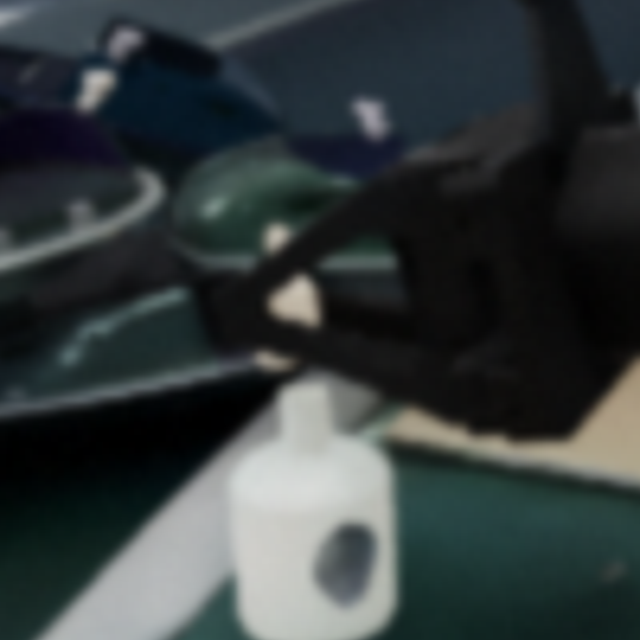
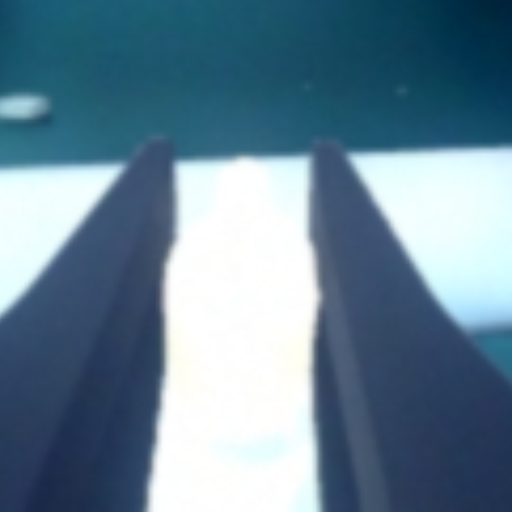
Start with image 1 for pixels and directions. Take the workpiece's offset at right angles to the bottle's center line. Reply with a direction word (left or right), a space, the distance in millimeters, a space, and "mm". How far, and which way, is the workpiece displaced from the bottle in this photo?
left 2.8 mm
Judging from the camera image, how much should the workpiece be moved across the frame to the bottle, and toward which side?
2.8 mm toward the right
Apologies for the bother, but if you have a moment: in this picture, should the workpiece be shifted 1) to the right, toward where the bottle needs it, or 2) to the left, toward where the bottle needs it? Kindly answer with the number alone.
1
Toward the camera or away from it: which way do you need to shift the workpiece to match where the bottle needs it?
Away
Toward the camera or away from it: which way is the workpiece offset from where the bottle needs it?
Toward
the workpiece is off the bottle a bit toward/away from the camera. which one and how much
toward, 0.8 mm
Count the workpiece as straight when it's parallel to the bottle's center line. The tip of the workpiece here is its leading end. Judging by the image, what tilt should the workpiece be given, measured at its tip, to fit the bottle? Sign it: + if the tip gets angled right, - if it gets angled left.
-3.2°
